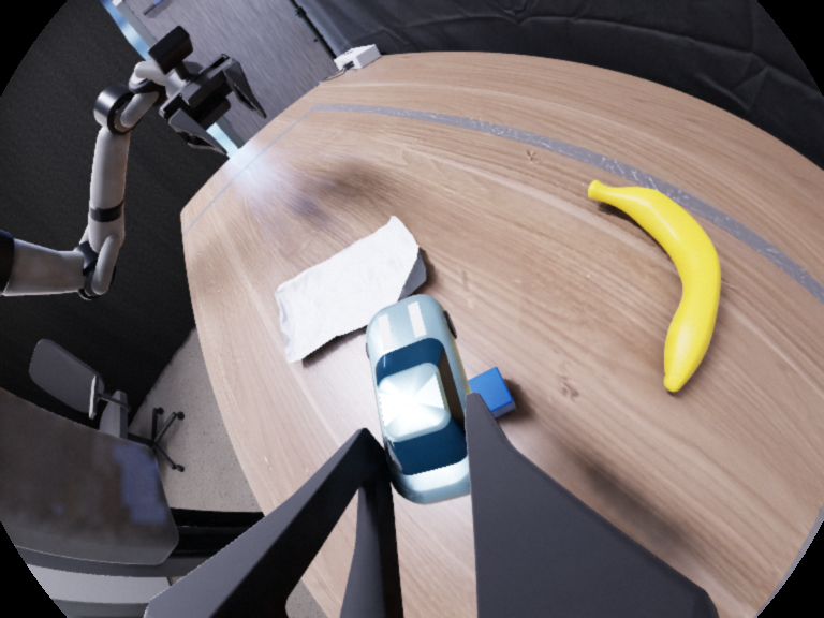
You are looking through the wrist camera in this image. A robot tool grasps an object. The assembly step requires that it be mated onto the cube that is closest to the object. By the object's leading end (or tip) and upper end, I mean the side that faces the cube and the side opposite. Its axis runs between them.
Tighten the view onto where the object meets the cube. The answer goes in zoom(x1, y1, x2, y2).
zoom(300, 240, 580, 520)
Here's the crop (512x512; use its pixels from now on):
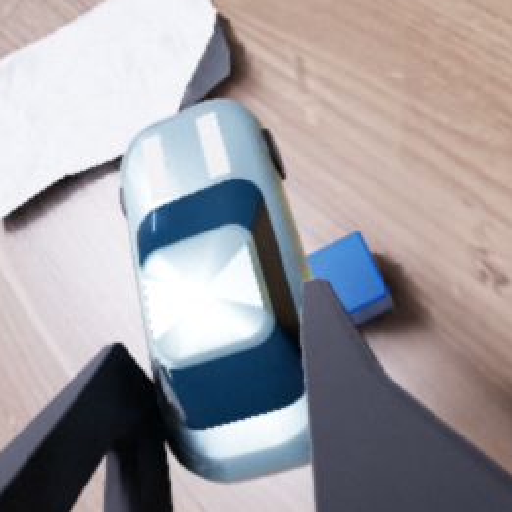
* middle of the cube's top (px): (340, 277)
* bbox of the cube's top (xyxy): [291, 227, 391, 328]
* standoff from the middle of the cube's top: 88.0 mm
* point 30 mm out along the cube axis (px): (324, 254)
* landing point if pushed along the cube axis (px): (320, 341)
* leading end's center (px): (234, 286)
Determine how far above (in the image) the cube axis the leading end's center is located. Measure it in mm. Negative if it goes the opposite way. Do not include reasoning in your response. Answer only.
-21.0
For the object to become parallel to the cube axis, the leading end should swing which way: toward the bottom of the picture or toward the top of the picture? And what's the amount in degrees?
2° up
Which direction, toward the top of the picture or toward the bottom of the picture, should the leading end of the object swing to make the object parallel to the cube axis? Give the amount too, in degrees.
2° up
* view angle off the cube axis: 16°
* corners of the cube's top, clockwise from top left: (291, 261), (358, 227), (391, 293), (320, 328)
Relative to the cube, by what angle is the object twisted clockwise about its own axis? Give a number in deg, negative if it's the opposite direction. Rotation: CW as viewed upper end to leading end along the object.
+7
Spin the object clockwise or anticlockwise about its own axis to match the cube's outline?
anticlockwise
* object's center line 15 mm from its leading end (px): (205, 264)
